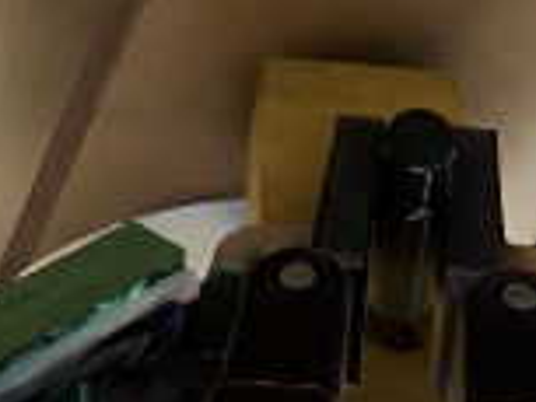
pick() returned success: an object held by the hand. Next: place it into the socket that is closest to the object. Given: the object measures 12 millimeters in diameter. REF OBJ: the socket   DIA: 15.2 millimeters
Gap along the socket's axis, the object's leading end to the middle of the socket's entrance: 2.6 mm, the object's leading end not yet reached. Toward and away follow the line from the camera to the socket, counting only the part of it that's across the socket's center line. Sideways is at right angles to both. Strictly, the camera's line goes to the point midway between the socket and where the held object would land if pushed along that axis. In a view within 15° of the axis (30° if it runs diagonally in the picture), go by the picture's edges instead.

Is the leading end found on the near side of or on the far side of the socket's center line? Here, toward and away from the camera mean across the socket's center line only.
far side
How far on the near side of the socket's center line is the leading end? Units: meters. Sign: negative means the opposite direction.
-0.003
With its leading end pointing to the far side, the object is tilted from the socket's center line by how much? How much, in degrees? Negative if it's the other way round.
11.3
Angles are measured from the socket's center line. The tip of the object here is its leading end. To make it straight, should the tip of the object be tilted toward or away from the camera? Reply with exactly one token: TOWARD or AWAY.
TOWARD
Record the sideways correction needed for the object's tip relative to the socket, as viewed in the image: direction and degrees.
Left, 5.6°
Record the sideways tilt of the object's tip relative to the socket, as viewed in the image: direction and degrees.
Right, 5.6°
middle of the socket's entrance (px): (397, 311)
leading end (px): (401, 289)
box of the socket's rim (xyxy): [354, 272, 440, 352]
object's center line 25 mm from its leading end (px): (408, 230)
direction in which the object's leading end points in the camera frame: [-0.02, 0.53, 0.85]
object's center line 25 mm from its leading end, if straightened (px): (434, 210)
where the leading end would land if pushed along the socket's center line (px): (398, 297)
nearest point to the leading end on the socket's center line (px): (400, 304)
